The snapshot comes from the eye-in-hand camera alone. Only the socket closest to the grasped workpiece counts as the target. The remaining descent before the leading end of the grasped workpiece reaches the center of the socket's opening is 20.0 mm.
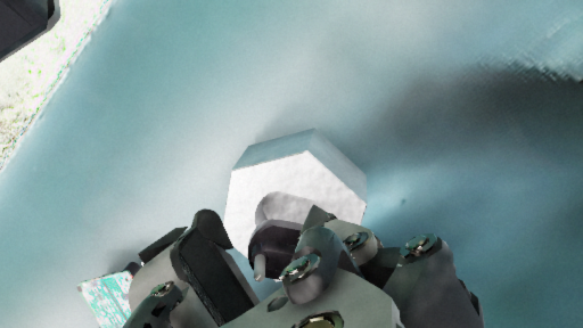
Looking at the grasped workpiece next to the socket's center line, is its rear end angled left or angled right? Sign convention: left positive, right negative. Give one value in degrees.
-9
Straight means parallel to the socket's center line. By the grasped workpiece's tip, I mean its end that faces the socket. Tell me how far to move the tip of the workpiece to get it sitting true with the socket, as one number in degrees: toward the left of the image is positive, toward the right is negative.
-9°
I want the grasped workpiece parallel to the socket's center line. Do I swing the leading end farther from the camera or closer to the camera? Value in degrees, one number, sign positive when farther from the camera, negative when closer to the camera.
-10
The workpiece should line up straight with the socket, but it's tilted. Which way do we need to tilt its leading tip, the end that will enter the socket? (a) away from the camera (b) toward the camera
b
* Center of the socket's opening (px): (290, 221)
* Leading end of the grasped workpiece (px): (283, 246)
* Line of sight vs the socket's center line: 32°
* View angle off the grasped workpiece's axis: 27°
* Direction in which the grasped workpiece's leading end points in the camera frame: [-0.05, -0.27, 0.96]
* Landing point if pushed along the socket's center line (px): (290, 222)
